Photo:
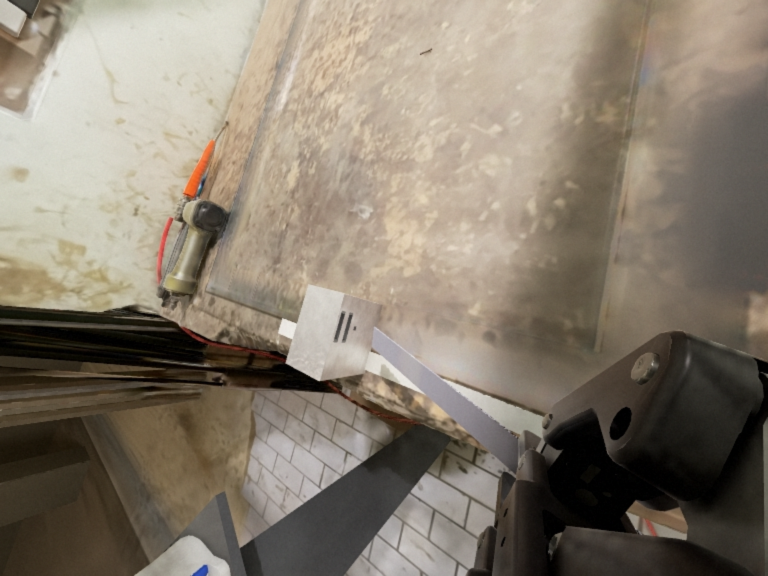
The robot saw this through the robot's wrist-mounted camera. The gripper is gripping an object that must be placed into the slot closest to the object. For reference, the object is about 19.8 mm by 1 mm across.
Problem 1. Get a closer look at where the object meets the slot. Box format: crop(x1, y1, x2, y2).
crop(300, 250, 460, 410)
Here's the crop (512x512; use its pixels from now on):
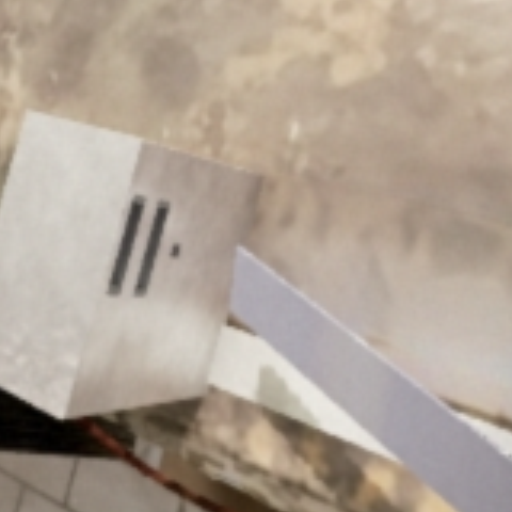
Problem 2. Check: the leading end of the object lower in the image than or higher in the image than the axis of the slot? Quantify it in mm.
Lower, 0.4 mm
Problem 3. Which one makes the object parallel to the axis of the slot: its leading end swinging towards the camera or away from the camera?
Towards
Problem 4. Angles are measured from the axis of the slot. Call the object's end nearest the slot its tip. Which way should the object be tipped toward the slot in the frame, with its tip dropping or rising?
dropping
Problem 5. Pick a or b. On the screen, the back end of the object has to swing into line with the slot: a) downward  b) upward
b
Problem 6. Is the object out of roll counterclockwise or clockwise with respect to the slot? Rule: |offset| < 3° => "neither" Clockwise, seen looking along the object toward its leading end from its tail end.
Counterclockwise
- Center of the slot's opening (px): (152, 248)
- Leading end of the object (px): (234, 278)
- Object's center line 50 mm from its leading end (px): (365, 387)
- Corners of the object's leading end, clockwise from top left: (236, 246), (239, 245), (232, 308), (229, 309)
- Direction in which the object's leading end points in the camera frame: [-0.61, -0.34, 0.72]
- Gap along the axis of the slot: 29.0 mm
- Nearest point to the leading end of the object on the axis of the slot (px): (234, 276)
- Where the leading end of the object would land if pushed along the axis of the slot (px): (151, 249)
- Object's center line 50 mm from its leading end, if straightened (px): (409, 338)
